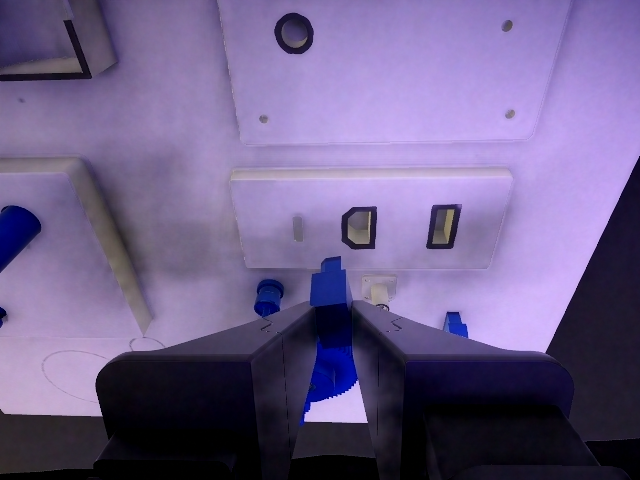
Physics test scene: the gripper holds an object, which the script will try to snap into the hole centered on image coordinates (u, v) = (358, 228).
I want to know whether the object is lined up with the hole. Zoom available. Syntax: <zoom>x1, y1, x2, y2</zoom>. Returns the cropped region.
<zoom>250, 160, 450, 360</zoom>
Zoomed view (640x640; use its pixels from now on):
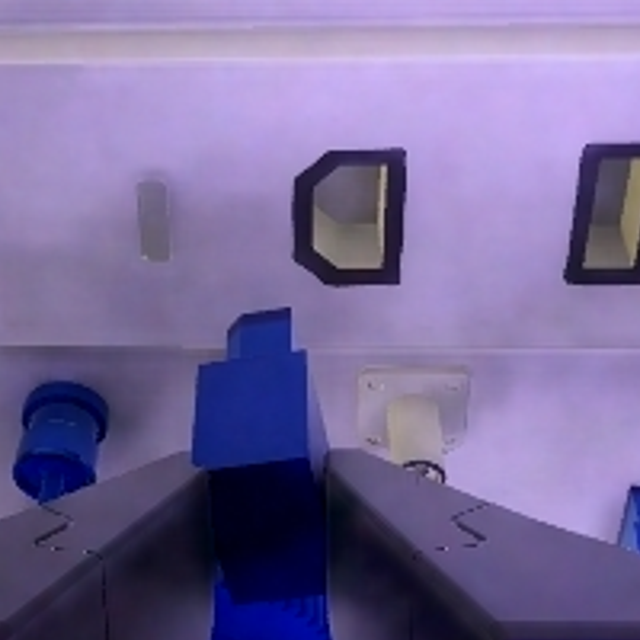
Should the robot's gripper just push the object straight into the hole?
No. Shift the object 1.02 cm right and 0.32 cm away from the camera. Then push it straight in.
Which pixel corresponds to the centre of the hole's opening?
(348, 220)
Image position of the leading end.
(270, 364)
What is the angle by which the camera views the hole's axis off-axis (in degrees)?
37
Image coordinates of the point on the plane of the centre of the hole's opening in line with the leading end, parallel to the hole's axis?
(275, 202)
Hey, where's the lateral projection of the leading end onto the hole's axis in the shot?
(356, 383)
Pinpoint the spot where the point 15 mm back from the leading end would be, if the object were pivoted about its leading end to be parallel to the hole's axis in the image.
(268, 456)
